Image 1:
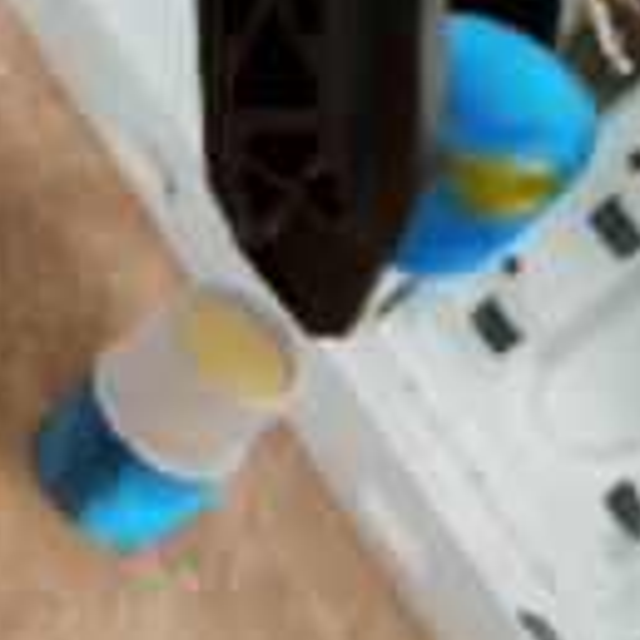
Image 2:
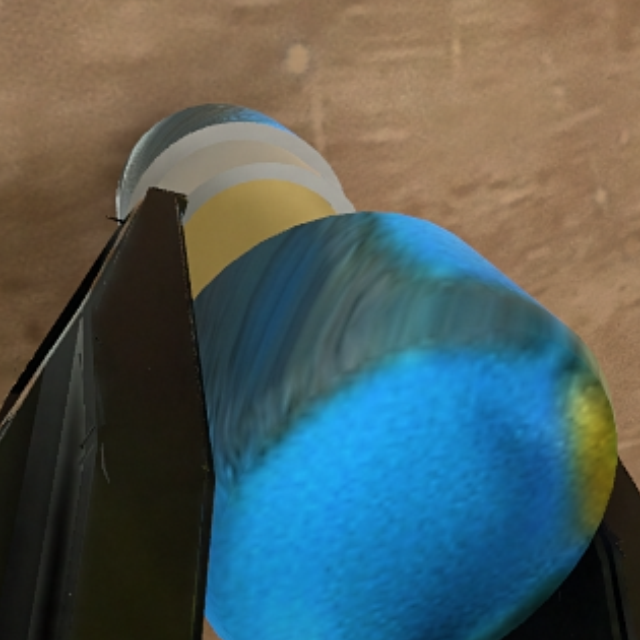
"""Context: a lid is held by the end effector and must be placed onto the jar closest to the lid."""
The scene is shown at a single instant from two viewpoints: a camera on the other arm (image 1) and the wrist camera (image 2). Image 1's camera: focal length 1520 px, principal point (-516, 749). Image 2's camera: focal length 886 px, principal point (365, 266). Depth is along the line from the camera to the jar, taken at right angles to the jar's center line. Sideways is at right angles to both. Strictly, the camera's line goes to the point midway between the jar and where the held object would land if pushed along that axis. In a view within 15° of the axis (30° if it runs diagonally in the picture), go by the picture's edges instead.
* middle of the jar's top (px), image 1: (238, 344)
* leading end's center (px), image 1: (400, 193)
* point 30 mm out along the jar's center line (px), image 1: (376, 216)
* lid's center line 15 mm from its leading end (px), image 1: (473, 114)
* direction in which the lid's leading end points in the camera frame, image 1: [-0.13, 0.41, 0.90]
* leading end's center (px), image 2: (339, 386)
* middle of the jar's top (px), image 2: (265, 270)
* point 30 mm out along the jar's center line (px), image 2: (331, 367)
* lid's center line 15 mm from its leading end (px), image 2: (410, 490)
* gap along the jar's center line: 34 mm
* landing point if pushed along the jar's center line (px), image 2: (261, 269)
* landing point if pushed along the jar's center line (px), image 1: (239, 343)
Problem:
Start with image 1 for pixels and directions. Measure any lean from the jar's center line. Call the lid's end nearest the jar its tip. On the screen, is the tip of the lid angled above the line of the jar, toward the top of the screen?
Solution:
No
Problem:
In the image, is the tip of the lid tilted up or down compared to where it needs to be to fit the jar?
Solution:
down
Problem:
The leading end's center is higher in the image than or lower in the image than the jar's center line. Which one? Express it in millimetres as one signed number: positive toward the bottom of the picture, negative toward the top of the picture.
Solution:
0
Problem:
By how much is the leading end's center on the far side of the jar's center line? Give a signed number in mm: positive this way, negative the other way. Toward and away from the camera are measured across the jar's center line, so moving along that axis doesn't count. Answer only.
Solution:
1
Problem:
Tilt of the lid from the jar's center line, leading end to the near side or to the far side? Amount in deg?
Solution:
far side, 7 deg
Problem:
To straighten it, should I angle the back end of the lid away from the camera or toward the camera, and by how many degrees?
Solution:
Away from the camera, 7 degrees
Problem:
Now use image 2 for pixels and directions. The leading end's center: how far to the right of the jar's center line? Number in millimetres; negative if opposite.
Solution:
-1
